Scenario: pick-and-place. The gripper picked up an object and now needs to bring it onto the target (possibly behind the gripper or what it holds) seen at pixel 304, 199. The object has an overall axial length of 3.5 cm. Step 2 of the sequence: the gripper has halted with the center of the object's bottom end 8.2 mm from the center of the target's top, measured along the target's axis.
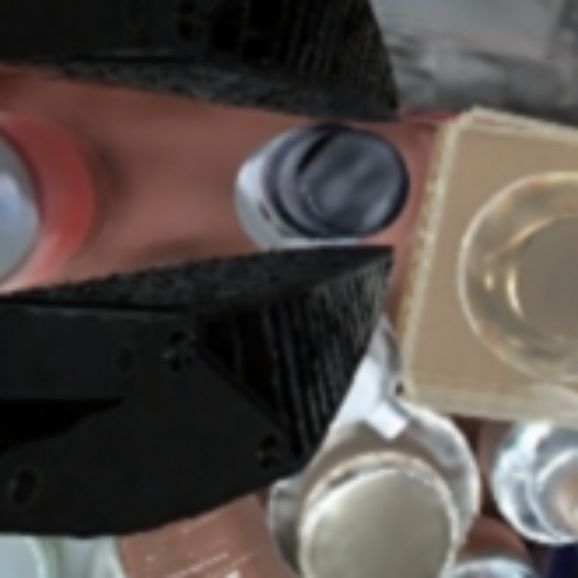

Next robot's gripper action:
Swing the object's tail end 9° left, pivoting on its leading end. Move the object 2.7 mm left and 3.7 mm down in the image. Then push it straight on.

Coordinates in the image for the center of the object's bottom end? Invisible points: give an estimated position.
(318, 180)

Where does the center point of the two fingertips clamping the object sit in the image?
(371, 183)

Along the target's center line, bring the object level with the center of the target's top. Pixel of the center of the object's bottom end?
(318, 180)

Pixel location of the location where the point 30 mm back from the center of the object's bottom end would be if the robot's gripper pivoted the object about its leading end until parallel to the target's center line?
(317, 181)
